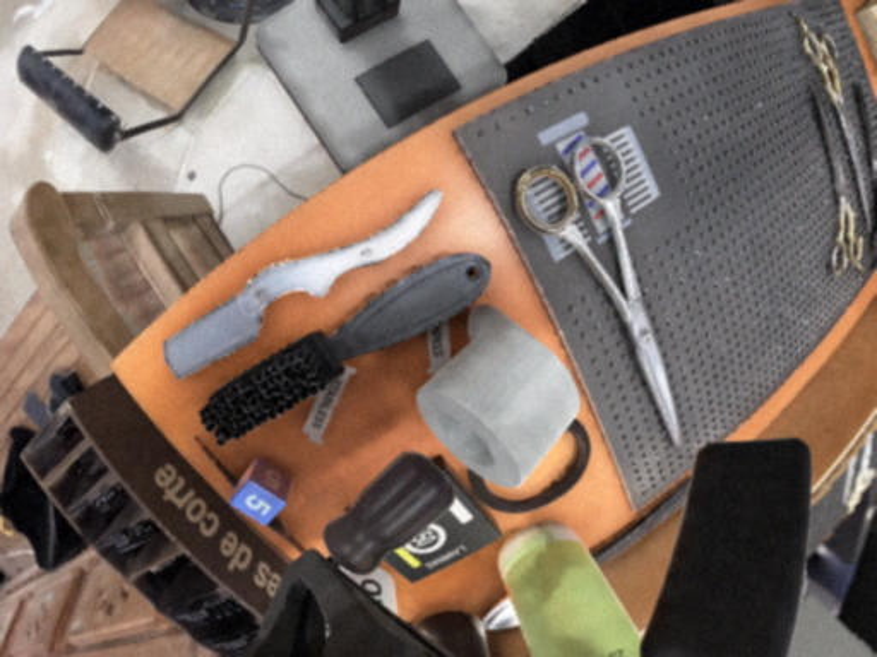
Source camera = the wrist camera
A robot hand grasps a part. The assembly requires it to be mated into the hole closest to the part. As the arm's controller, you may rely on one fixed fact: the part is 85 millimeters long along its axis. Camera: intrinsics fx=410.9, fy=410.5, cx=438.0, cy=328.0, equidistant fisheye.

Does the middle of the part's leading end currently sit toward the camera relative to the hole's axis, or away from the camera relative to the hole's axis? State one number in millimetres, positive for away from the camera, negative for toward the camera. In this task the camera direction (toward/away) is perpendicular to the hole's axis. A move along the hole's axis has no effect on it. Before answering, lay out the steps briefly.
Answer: Leading end at (437,468), hole at (466,441)
Gap along the axis ≈ 14.0 mm
Pushed straight in, it lands at (464,440)
Its miss has a component of 0.2 px away from the camera
Scale that way ≈ 0.88 px/mm
Offset = 0.2 / 0.88 = 0.2 mm
So: 0.2
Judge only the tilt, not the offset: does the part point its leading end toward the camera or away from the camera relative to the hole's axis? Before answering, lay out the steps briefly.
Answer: If it were straight, the part would be seen about 77° from end-on
It's seen about 88° from end-on
Its tail end leans 88 - 77 = 11° away from the camera, so its leading end points toward the camera
So: toward
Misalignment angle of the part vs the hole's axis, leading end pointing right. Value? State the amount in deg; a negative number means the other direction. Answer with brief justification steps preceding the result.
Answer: Leading end at (437,468)
30 mm back along its center line: (374,526)
If it were straight, that would be at (375,529)
The difference has a component of 2.5 px left
At about 2.98 px/mm, that's 2.5 / 2.98 = 0.8 mm
Its tail end leans asin(0.8 / 30) = 2° that way, so its leading end points right
So: 2
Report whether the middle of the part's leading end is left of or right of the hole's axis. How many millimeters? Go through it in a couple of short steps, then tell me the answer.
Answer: Leading end at (437,468), hole at (466,441)
Gap along the axis ≈ 14.0 mm
Pushed straight in, it lands at (464,440)
Its miss has a component of 1.3 px left
Scale that way ≈ 2.8 px/mm
Offset = 1.3 / 2.8 = 0.5 mm
So: left, 0.5 mm
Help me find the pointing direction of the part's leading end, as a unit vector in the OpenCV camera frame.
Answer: [0.72, -0.64, 0.27]
